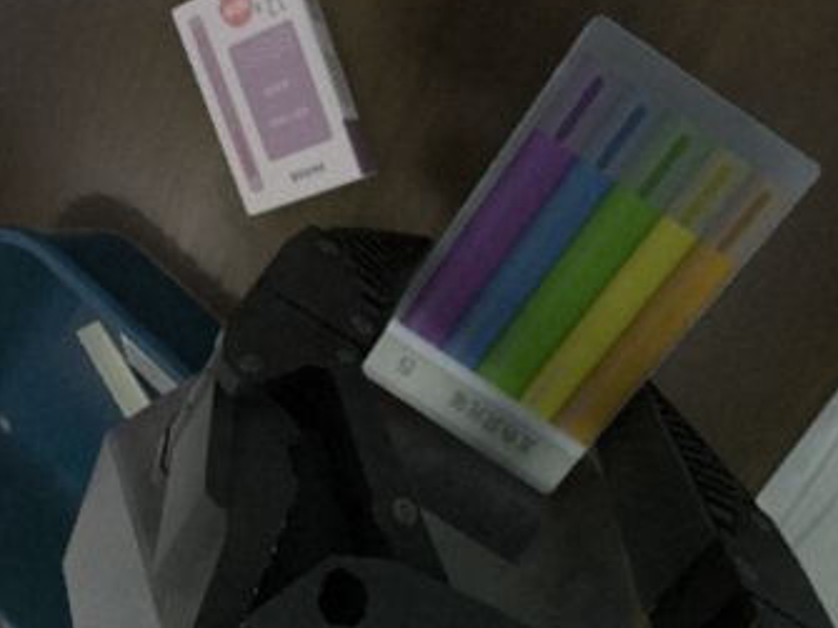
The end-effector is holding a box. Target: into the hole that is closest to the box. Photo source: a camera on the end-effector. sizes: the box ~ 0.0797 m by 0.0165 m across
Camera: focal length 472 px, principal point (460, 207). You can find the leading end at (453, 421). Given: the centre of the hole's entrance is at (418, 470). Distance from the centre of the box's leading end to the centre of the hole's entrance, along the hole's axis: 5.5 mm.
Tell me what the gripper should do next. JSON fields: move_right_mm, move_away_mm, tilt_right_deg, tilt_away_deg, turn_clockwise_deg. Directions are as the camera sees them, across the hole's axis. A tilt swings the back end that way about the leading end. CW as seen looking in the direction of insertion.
{"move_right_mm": -2.0, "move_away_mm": -22.5, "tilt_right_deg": -7, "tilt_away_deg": -5, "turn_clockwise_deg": 7}

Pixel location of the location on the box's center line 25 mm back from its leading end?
(493, 368)

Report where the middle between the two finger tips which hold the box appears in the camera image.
(514, 322)

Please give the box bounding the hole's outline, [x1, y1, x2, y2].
[283, 381, 542, 580]

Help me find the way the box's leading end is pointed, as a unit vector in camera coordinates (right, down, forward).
[-0.55, 0.81, 0.19]

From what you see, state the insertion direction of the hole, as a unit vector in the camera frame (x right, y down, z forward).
[-0.44, 0.87, 0.24]

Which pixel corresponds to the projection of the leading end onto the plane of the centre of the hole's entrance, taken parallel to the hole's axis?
(446, 433)
